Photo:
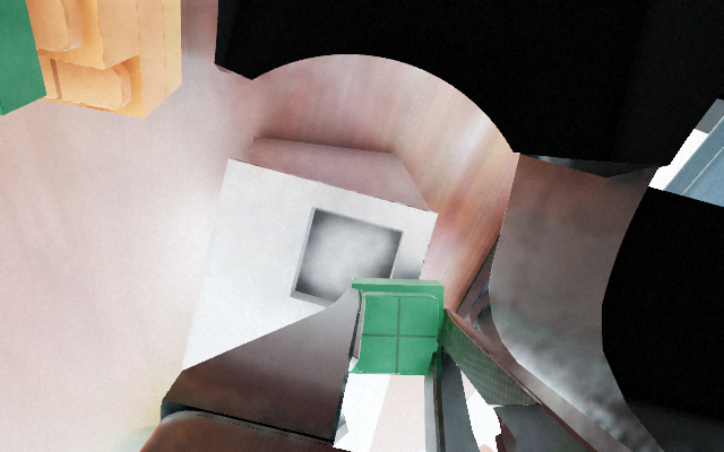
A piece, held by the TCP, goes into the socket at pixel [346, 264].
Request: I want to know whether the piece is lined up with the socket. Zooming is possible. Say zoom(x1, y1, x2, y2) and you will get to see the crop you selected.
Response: zoom(250, 132, 570, 452)
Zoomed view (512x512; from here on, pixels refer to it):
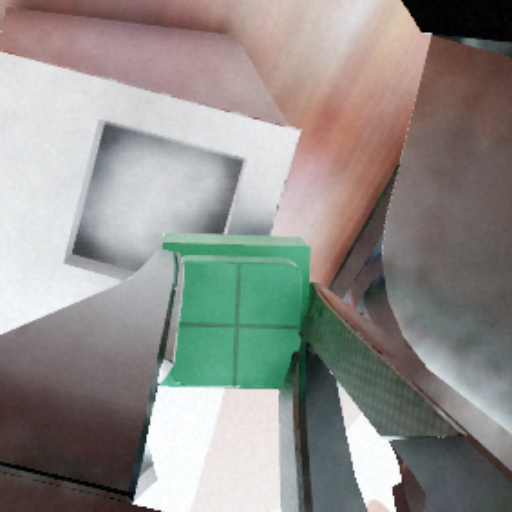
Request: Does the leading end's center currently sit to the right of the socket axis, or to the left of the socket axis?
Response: right
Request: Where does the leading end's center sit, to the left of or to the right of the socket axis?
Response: right
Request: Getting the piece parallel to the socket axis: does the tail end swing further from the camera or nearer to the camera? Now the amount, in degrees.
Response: further, 2°
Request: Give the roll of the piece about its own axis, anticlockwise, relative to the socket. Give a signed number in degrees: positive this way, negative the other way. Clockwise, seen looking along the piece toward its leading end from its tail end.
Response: 13
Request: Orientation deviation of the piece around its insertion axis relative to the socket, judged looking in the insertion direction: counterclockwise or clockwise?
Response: counterclockwise
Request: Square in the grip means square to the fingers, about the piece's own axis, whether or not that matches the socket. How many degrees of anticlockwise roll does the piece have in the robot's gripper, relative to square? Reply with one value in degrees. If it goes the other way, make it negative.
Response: 12
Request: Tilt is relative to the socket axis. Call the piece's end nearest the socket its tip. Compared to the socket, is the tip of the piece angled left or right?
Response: Left.
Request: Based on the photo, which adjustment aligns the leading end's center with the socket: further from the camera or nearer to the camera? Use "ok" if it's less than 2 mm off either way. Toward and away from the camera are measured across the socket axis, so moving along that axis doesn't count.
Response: nearer
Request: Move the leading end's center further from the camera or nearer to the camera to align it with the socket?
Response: nearer
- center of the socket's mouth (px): (153, 212)
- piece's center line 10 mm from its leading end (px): (234, 318)
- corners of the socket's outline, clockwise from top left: (98, 118), (247, 158), (207, 304), (62, 263)
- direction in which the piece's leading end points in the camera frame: [-0.01, -0.06, 1.00]
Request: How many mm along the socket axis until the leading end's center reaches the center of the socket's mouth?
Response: Can't tell exactly when looking along the axis: probably 0 to 13 mm. A look from the side would settle it.
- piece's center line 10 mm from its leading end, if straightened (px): (231, 319)
